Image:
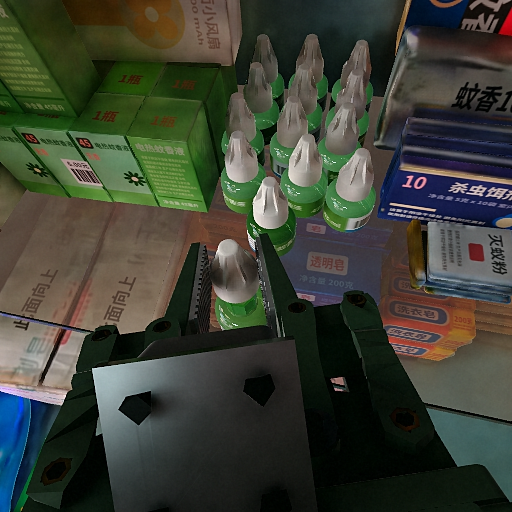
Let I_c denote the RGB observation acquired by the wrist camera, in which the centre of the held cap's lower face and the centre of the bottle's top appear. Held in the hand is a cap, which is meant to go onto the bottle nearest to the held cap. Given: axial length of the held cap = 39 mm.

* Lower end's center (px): [236, 281]
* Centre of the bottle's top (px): [239, 291]
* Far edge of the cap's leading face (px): [231, 260]
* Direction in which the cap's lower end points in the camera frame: [0.05, 0.47, 0.88]
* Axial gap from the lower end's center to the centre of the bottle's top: 27 mm
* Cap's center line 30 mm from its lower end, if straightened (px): [229, 255]
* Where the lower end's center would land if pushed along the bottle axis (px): [241, 298]

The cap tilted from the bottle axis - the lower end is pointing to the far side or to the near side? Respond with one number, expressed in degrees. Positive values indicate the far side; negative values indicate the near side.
1

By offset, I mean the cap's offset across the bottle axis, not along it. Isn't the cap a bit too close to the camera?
Yes
